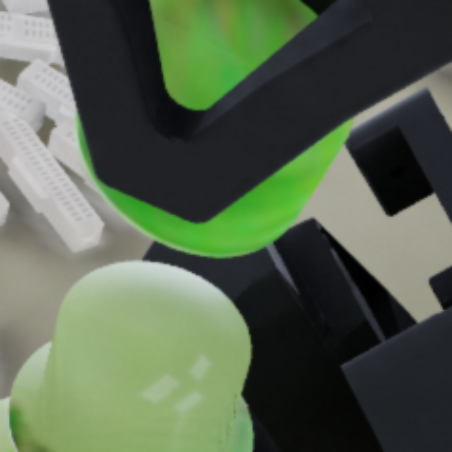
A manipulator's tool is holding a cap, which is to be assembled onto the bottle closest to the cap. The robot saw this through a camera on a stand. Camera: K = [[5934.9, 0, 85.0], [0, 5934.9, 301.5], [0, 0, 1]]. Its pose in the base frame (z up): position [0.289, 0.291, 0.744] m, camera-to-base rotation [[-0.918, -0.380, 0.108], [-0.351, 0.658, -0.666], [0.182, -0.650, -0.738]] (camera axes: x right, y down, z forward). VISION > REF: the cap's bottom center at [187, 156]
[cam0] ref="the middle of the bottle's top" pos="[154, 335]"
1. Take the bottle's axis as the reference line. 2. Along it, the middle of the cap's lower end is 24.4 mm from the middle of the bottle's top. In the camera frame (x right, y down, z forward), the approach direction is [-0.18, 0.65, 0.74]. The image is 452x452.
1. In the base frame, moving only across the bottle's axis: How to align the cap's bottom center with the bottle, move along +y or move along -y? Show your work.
Move right ≈ 2.4 mm, along [-0.99, -0.14, 0.00]
Move to the far side ≈ -7.2 mm, along [0.14, -0.99, 0.00]
y: 2.4 × -0.14 + -7.2 × -0.99 = 6.8 mm
Answer: +y
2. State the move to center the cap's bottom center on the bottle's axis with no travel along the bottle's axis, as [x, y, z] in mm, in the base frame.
[-3.4, 6.8, 0.0]
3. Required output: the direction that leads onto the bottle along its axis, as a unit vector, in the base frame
[0.00, 0.00, -1.00]
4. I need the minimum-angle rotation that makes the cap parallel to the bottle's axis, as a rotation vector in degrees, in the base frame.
[-1, 13, 0]
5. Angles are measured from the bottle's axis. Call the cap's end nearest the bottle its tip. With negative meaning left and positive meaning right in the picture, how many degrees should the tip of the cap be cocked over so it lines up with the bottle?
13°
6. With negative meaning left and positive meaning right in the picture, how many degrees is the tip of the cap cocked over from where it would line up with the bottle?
-13°
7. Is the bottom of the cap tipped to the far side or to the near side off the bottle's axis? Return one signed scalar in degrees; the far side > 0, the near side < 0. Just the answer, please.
1
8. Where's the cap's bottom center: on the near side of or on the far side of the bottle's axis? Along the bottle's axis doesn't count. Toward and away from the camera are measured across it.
Far side
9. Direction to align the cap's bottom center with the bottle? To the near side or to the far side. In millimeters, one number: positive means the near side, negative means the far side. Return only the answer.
7.2
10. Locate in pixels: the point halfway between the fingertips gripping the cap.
[196, 114]
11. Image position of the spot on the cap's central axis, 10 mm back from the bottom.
[220, 107]
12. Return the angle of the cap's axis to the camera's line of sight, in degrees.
45
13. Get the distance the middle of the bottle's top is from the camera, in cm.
72.5 cm
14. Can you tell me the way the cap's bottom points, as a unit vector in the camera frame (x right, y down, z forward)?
[-0.38, 0.56, 0.73]
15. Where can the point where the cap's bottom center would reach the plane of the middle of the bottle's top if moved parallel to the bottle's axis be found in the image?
[148, 289]
